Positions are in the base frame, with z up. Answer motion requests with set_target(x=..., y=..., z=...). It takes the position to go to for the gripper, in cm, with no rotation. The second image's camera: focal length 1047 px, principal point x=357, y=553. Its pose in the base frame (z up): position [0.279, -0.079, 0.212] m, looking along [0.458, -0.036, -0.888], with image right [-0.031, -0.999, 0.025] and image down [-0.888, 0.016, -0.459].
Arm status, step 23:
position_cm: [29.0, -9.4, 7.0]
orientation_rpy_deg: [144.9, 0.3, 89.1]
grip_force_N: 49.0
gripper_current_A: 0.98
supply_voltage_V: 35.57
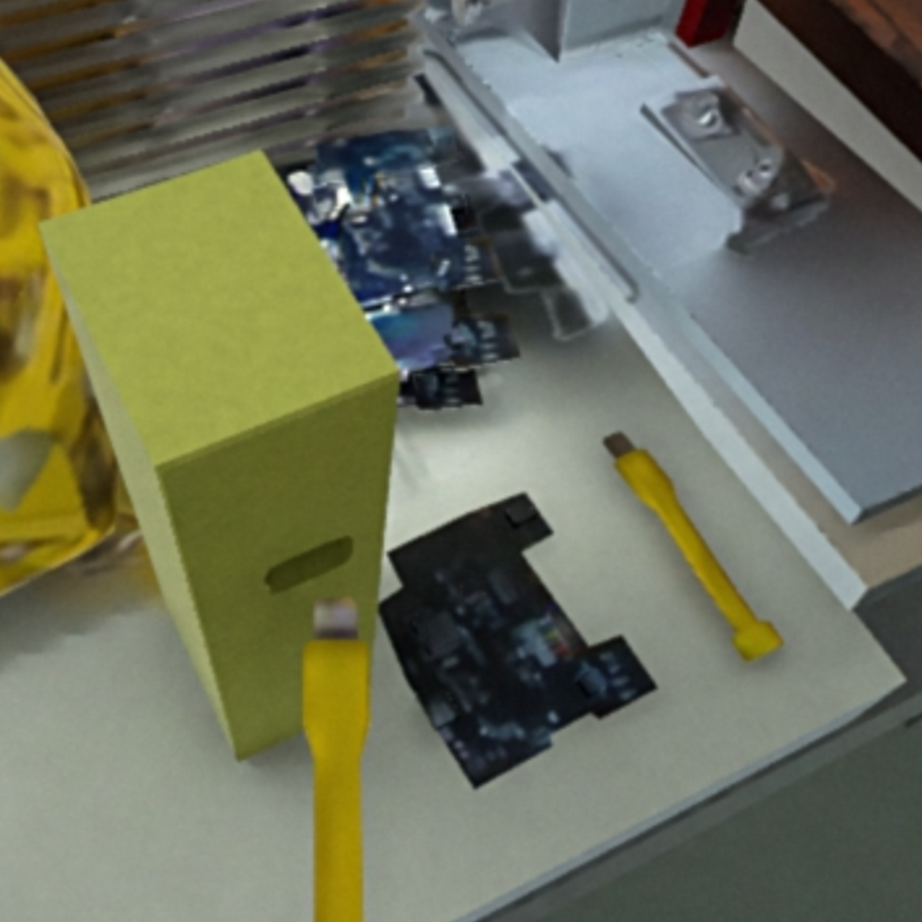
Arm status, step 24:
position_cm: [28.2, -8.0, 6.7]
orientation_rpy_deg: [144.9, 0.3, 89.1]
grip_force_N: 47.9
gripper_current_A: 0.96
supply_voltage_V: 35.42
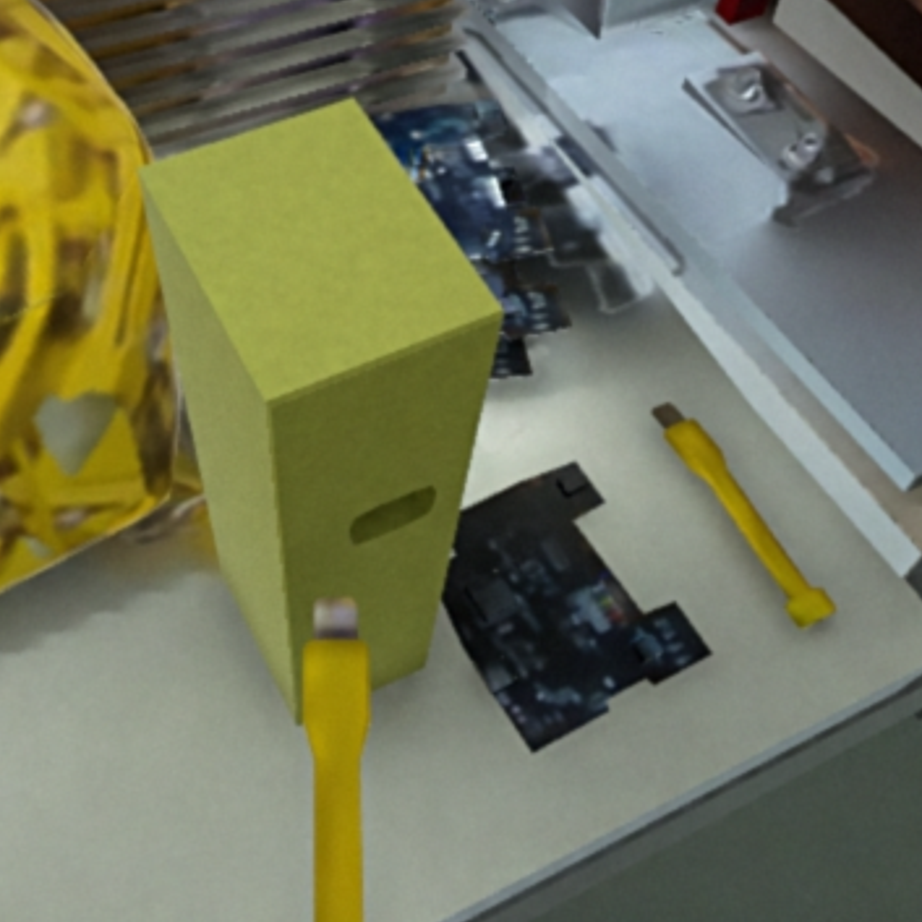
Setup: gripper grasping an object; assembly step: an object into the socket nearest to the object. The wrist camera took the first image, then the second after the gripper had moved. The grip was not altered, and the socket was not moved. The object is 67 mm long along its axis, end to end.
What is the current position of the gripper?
[28.2, -8.0, 6.7]

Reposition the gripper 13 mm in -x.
set_target(x=26.9, y=-8.0, z=6.7)

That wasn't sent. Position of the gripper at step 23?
[29.0, -9.4, 7.0]
